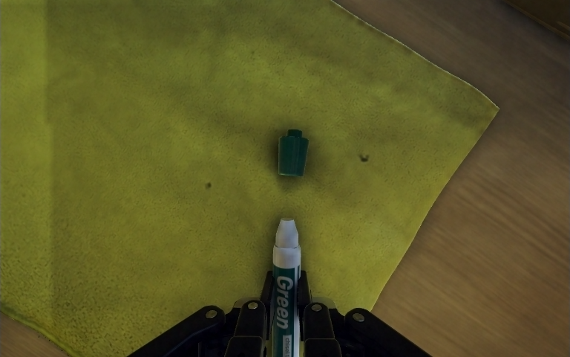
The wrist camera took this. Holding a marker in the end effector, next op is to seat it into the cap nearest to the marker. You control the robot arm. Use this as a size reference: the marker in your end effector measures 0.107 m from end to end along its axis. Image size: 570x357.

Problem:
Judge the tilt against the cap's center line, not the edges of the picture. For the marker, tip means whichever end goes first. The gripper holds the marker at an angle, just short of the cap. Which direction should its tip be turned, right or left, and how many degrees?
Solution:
Right, 4 degrees
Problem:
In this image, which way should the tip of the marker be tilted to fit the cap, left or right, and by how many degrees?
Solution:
Right, 4 degrees
